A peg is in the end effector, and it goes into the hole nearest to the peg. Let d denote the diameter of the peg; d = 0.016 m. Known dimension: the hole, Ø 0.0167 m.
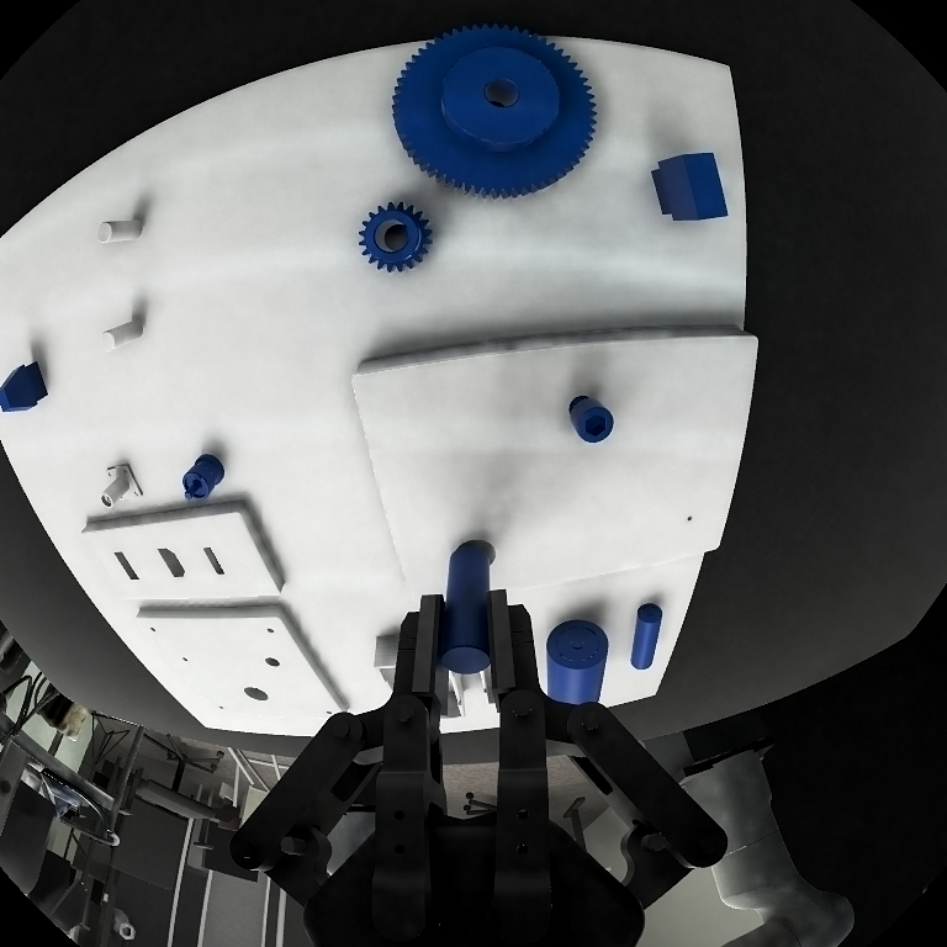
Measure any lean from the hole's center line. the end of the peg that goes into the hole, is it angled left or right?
right
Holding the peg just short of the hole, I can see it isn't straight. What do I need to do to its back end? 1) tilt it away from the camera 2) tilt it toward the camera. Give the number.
1
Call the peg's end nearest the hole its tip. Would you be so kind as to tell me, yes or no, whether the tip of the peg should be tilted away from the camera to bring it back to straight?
No
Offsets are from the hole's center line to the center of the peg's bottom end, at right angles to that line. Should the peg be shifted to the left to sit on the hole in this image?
No
